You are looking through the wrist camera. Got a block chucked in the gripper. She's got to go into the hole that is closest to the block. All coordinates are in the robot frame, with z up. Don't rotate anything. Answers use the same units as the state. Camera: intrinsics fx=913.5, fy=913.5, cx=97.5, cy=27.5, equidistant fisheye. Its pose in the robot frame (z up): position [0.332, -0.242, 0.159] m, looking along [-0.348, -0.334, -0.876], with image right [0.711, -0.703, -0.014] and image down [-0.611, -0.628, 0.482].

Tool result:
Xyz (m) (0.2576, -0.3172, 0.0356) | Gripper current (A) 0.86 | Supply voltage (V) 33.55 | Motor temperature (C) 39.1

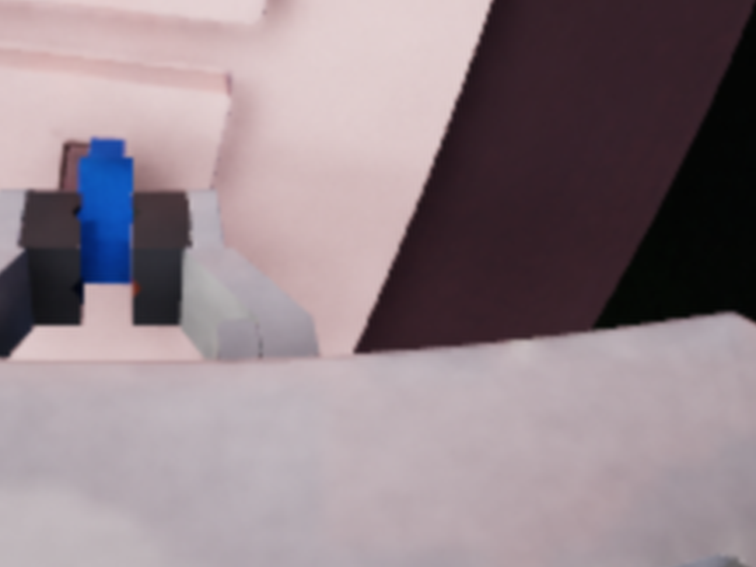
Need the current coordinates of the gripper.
(0.2576, -0.3172, 0.0356)

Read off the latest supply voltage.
33.55 V
